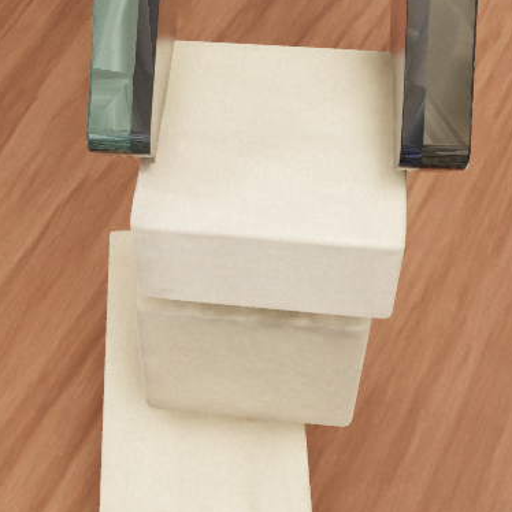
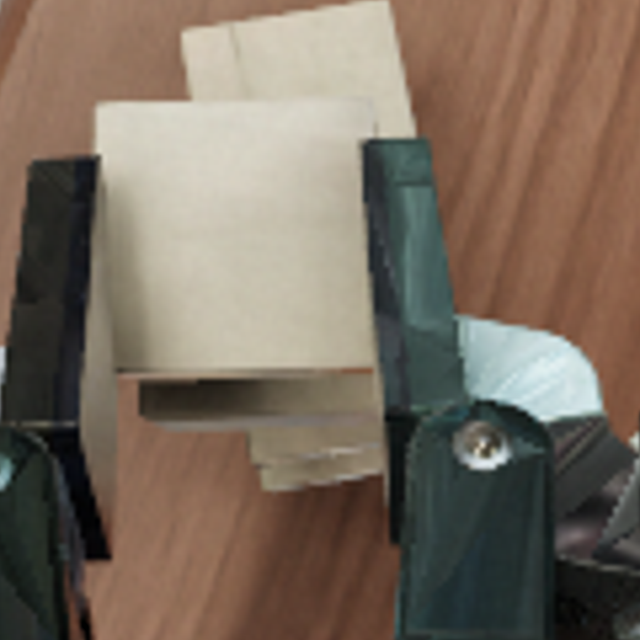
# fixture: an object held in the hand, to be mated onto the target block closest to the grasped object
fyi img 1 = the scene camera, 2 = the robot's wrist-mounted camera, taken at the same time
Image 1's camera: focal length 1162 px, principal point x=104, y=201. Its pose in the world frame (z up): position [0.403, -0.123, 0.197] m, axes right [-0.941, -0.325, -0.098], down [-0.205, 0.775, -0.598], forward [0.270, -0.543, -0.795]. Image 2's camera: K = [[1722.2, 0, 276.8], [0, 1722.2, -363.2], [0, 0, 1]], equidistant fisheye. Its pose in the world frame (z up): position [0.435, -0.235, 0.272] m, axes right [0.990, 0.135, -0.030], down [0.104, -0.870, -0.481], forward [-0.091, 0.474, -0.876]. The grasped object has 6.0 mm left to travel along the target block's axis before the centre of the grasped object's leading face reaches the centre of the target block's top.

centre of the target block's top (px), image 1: x=259, y=216
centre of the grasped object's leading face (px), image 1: x=271, y=211
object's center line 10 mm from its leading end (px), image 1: x=273, y=160
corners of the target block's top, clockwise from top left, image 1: x=161, y=121, x=376, y=133, x=372, y=327, x=130, y=307
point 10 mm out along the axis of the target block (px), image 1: x=259, y=169
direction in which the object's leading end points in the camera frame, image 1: [0.09, 0.61, 0.79]
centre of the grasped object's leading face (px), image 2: x=243, y=250
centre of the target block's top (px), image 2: x=263, y=286
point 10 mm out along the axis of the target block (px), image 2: x=259, y=274
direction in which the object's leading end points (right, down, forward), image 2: [0.03, 0.47, 0.88]
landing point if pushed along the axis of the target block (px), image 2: x=246, y=258
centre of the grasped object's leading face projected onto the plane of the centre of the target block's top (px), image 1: x=271, y=239
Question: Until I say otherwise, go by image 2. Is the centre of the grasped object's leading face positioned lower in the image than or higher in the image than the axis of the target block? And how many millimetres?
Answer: higher, 3.3 mm
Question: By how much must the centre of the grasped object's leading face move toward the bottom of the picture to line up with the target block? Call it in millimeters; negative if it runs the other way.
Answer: +3.3
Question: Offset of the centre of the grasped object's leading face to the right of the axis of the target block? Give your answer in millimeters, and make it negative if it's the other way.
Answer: -1.9
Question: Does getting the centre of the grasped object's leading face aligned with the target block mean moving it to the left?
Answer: no
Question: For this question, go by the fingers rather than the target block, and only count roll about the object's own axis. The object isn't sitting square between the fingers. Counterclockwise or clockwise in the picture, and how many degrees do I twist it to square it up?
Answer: Counterclockwise, 1.7°
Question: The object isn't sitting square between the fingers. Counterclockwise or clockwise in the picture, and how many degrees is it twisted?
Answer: Clockwise, 1.7°
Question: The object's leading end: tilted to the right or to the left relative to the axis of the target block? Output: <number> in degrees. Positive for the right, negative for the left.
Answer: +0.1
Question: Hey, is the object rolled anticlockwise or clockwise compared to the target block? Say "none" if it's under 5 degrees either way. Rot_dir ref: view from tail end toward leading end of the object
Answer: none
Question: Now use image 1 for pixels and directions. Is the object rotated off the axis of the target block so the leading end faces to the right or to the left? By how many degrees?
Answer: left, 0.2 degrees
